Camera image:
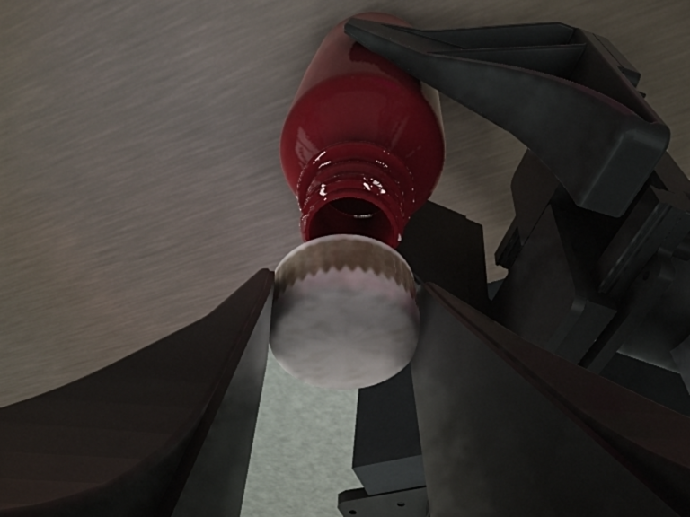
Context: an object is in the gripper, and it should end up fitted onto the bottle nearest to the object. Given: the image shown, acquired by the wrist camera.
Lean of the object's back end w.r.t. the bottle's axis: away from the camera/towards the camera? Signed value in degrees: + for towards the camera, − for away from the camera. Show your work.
If it were straight, the object would be seen about 38° from end-on
It's seen about 42° from end-on
Its back end leans 42 - 38 = 4° away from the camera, so its leading end points towards the camera
=> -4
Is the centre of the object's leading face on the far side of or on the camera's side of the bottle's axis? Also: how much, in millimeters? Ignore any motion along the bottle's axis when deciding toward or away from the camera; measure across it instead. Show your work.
Leading end at x=342, y=290, bottle at x=350, y=234
Gap along the axis ≈ 29.0 mm
Pushed straight on, it lands at x=352, y=220
Its miss has a component of 13.9 px towards the camera
Scale that way ≈ 3.37 px/mm
Offset = 13.9 / 3.37 = 4.1 mm
=> camera's side, 4.1 mm
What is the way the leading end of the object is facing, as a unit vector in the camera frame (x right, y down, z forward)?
[-0.03, -0.63, 0.78]
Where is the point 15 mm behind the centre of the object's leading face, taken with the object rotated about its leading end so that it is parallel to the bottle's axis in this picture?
x=335, y=339
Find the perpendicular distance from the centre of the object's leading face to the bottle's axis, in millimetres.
4.1 mm
